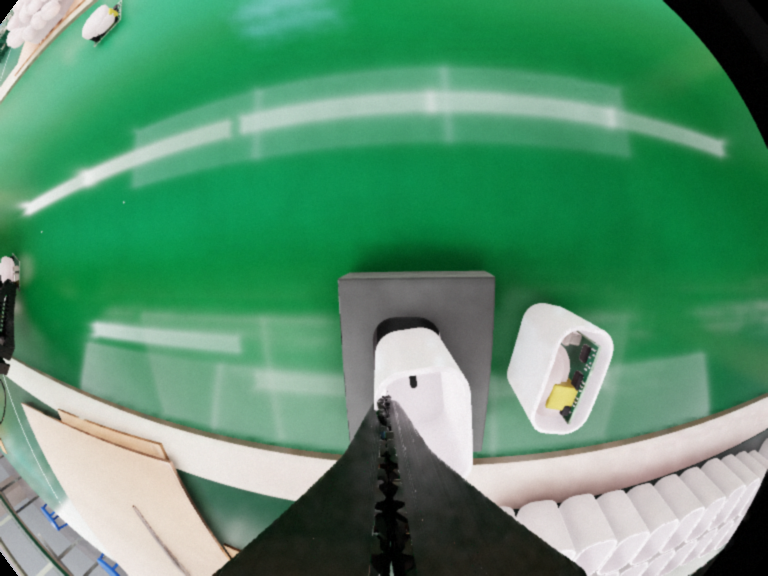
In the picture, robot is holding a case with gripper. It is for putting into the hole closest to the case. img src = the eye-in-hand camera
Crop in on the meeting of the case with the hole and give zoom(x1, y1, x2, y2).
zoom(340, 270, 530, 460)
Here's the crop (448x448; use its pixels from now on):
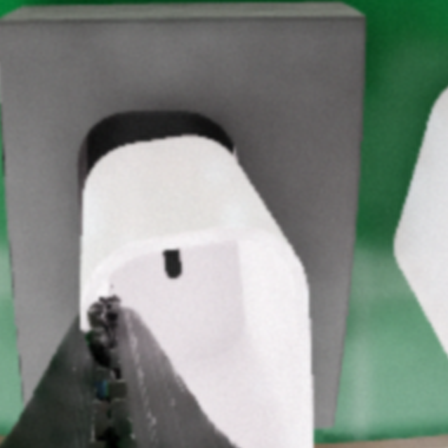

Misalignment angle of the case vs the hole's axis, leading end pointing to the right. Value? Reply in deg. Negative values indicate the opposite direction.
-7.5

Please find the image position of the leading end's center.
(172, 260)

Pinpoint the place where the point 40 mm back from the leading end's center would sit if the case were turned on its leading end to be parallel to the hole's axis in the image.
(160, 395)

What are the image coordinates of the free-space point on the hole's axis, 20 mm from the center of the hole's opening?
(150, 287)

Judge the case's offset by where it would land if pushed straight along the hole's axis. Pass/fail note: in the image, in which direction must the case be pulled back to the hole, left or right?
Left

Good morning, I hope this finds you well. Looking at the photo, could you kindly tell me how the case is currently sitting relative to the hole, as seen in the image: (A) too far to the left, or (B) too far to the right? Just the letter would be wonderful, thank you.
B

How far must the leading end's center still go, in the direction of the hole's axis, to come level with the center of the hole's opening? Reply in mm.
3.6 mm

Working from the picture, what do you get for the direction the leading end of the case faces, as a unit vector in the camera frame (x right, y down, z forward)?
[-0.01, -0.13, 0.99]

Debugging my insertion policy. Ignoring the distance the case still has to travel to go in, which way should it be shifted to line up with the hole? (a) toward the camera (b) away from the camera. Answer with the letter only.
a

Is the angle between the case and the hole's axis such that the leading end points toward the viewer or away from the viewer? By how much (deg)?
away, 2.0°

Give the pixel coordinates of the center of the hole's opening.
(157, 235)

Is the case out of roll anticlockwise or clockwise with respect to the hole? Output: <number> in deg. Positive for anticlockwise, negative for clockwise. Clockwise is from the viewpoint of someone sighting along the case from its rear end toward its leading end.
6.6

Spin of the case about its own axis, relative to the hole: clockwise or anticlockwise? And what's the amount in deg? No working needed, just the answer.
anticlockwise, 6.6°

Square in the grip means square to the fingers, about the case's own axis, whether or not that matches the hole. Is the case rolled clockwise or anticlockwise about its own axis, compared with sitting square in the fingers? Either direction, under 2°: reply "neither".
anticlockwise

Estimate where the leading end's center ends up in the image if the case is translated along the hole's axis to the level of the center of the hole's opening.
(173, 251)
